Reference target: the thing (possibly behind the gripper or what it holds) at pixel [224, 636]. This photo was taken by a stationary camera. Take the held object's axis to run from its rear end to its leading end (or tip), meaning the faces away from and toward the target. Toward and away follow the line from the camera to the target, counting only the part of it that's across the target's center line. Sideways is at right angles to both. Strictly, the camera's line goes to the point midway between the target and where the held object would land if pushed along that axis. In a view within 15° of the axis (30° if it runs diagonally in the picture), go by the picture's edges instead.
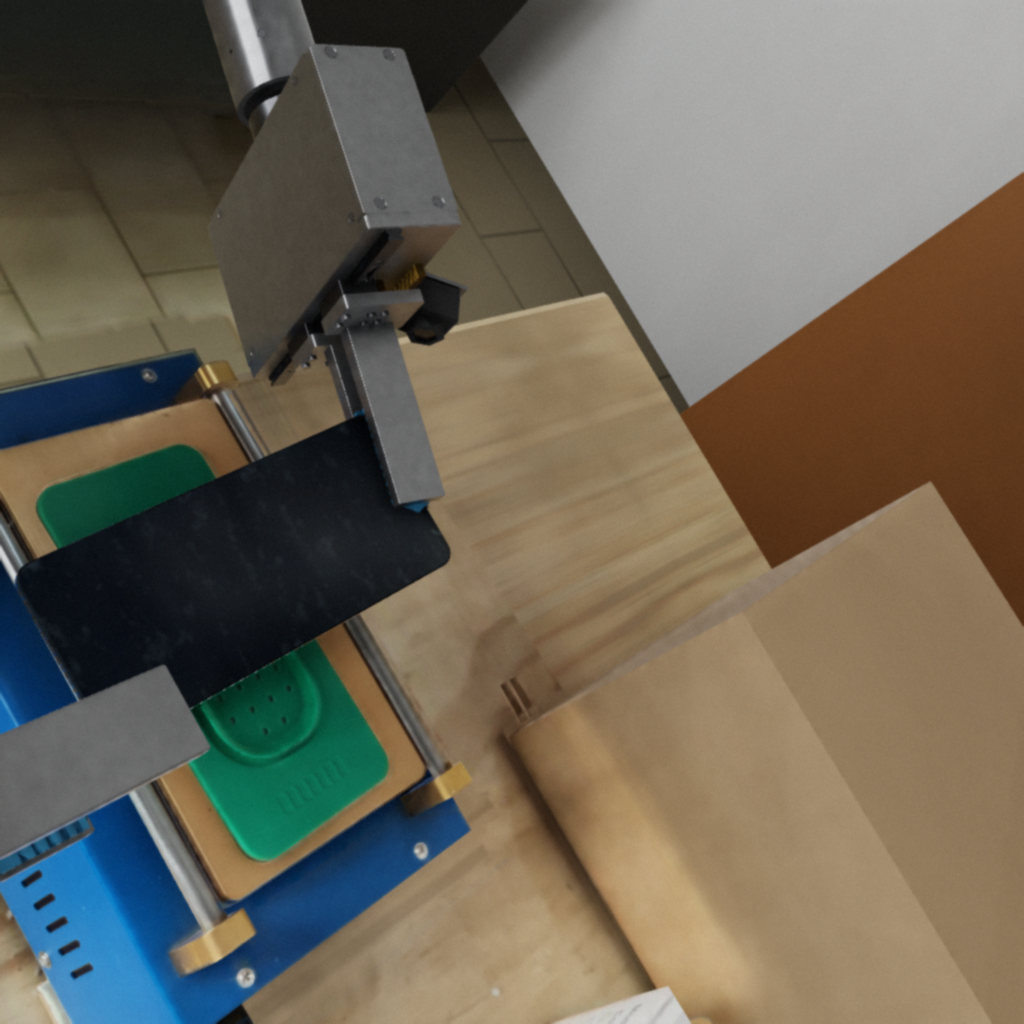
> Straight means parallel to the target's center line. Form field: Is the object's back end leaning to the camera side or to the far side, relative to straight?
The back end leans 14.5° to the camera side.
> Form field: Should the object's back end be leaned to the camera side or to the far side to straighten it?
The back end should be leaned 14.5° to the far side.
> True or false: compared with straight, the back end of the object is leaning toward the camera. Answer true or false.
true
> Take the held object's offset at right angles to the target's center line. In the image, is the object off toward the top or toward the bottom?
Top
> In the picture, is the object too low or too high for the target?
It's too high in the picture.
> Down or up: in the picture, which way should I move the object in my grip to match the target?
down
